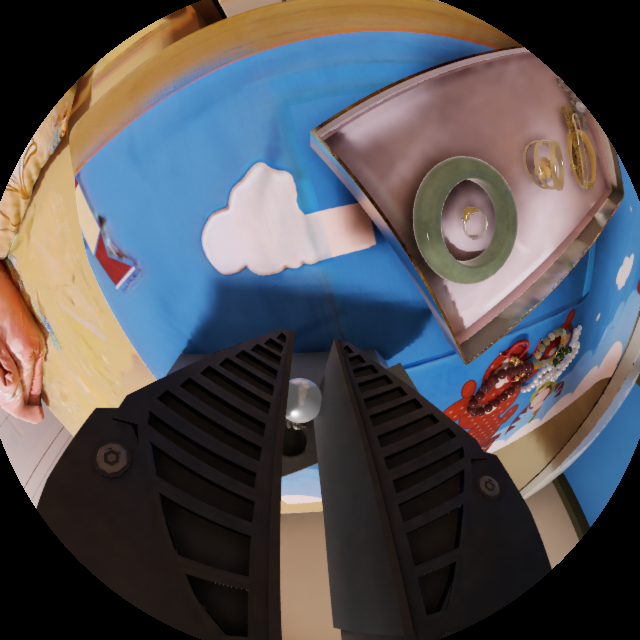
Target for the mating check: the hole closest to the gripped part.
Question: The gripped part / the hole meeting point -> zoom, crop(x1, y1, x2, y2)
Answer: crop(250, 360, 360, 470)
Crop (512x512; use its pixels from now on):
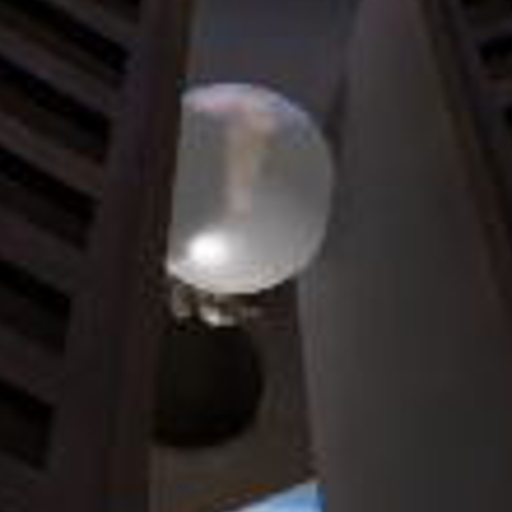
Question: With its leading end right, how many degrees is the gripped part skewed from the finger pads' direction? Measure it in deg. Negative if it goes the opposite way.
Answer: 3
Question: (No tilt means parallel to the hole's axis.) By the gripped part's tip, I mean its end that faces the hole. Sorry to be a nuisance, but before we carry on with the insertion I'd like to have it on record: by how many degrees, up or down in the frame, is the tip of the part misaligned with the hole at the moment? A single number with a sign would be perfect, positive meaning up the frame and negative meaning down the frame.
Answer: -20°
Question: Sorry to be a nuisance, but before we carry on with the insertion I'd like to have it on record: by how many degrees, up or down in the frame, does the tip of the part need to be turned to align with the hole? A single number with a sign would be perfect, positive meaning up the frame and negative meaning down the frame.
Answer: +20°
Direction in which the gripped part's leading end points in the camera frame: [-0.19, 0.84, 0.50]
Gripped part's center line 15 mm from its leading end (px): (232, 189)
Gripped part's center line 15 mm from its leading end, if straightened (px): (219, 260)
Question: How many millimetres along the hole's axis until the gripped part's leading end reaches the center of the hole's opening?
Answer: Hard to tell from nearly end-on: probably 14 to 26 mm. A look from the side would settle it.
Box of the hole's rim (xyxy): [92, 272, 278, 448]
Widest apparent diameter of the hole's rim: 187 px
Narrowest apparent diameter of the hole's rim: 176 px
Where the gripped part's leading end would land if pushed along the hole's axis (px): (190, 363)
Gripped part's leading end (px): (205, 311)
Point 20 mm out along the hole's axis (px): (197, 315)
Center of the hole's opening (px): (185, 359)
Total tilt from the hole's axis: 20°
